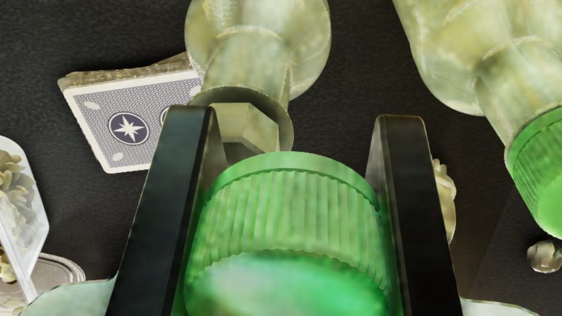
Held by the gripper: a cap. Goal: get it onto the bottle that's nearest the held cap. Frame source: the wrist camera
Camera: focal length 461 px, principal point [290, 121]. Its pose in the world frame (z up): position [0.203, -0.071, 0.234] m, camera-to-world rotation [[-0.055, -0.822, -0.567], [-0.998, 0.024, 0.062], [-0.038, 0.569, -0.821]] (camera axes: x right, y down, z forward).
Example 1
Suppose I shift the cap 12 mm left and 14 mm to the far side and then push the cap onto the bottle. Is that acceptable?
No. Swing the cap's back end 2° to the near side, pivoting on its leading end. Then make that move, and push it straight on.
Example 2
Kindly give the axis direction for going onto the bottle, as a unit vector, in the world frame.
[0.00, 0.00, -1.00]
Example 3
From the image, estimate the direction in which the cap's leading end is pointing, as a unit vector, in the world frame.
[0.03, -0.01, -1.00]
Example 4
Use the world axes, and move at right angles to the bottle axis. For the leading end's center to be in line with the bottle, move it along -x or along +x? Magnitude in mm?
-x, 11 mm
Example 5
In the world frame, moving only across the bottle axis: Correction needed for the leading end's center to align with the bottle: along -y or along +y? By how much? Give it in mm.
+y, 15 mm
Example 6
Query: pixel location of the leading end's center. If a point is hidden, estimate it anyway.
[292, 217]
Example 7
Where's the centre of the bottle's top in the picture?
[227, 175]
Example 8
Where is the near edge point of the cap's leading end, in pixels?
[306, 151]
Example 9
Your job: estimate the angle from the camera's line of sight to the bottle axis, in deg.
42°
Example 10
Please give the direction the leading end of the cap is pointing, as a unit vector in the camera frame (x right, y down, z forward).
[0.05, -0.60, 0.80]
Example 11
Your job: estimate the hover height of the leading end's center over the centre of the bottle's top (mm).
22 mm
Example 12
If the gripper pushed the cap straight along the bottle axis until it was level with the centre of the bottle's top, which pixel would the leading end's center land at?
[296, 129]
